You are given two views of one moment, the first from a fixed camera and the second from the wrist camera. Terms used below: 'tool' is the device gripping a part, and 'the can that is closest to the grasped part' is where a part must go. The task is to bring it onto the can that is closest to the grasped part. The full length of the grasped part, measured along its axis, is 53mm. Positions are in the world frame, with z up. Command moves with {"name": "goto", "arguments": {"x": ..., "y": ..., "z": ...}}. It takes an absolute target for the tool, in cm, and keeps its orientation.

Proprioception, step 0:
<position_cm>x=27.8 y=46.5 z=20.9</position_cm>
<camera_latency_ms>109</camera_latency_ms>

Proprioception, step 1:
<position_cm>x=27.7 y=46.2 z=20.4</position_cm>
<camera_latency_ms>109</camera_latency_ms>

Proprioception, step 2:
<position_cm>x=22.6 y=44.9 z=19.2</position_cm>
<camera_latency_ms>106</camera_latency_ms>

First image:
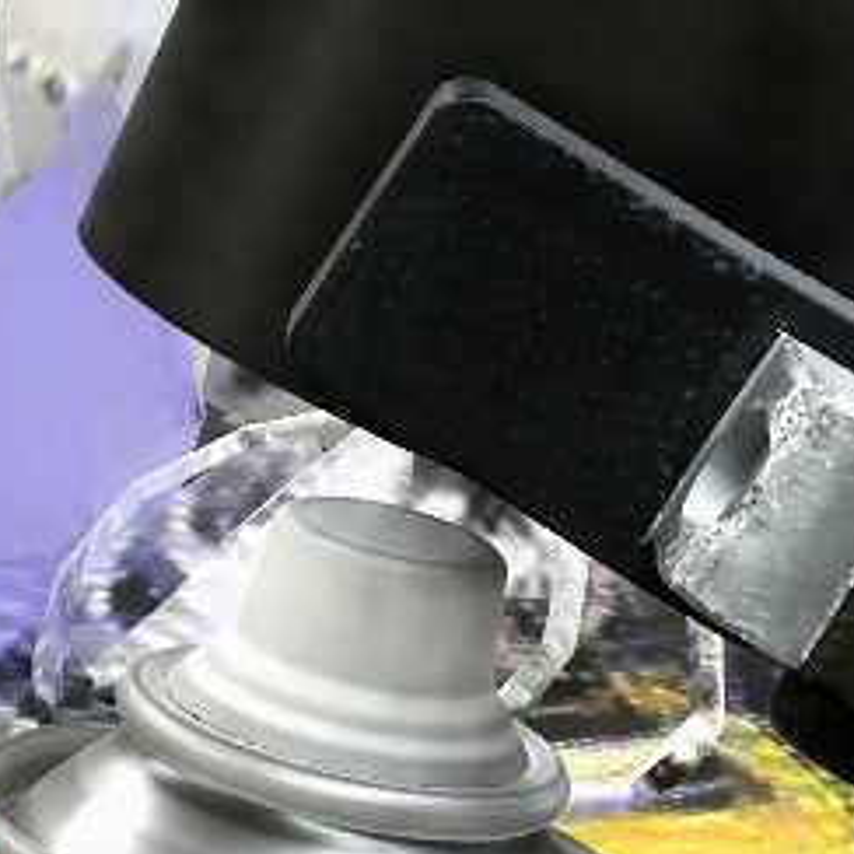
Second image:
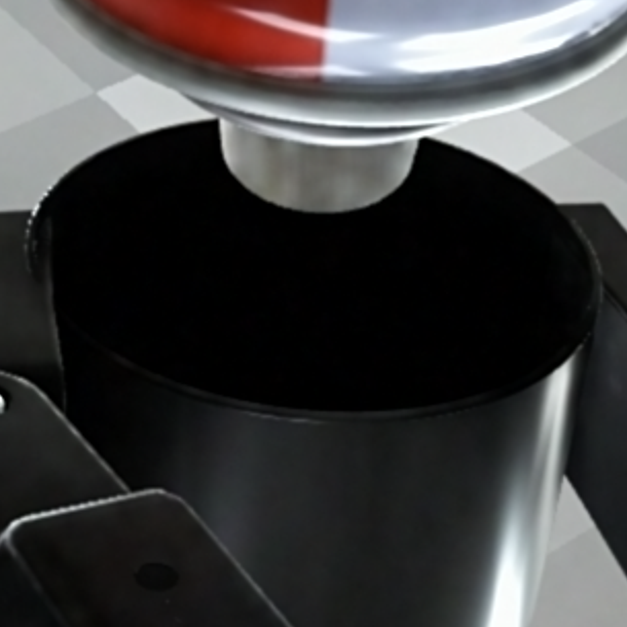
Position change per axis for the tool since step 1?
x=-5.1 y=-1.3 z=-1.2
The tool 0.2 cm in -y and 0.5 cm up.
{"name": "goto", "arguments": {"x": 22.6, "y": 44.7, "z": 19.7}}
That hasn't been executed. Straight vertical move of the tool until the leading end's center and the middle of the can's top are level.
{"name": "goto", "arguments": {"x": 22.6, "y": 44.9, "z": 18.1}}
